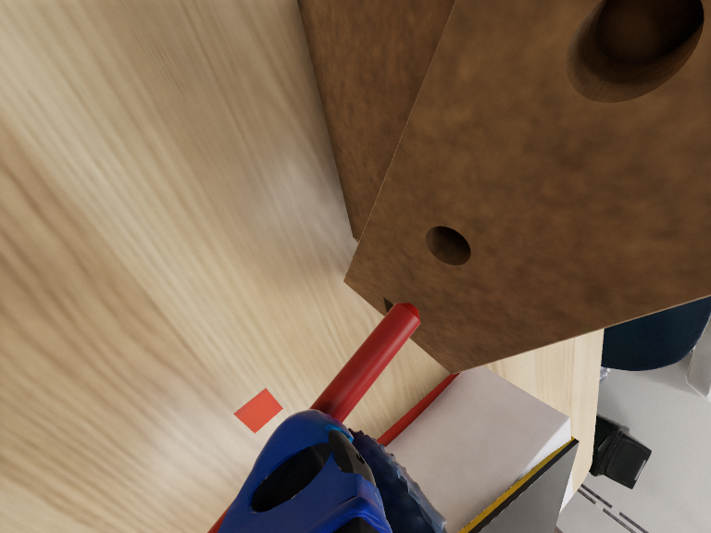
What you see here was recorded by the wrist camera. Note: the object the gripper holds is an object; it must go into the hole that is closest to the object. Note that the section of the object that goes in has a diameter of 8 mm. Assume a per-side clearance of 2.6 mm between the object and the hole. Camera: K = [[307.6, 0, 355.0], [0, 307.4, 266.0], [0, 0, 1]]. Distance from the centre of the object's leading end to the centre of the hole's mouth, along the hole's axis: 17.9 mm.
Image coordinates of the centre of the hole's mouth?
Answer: [447, 246]
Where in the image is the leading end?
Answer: [412, 307]
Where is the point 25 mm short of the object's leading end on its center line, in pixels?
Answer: [349, 386]
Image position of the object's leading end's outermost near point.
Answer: [414, 304]
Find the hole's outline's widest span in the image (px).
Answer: 50 px
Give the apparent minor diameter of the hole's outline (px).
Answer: 33 px
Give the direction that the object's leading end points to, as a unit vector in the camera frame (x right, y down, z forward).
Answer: [0.65, -0.73, 0.21]
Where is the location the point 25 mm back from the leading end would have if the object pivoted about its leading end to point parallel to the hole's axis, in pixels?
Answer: [351, 385]
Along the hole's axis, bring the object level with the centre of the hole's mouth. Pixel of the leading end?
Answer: [446, 263]
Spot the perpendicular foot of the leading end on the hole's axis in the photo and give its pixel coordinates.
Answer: [411, 290]
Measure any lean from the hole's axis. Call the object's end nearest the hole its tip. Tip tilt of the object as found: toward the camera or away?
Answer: As found, the tip is tilted 16° toward the camera.
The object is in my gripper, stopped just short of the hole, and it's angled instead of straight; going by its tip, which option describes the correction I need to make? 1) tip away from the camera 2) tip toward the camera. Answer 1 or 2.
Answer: 1
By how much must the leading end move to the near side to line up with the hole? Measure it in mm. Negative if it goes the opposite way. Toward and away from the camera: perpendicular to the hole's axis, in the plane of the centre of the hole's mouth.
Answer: +6.0
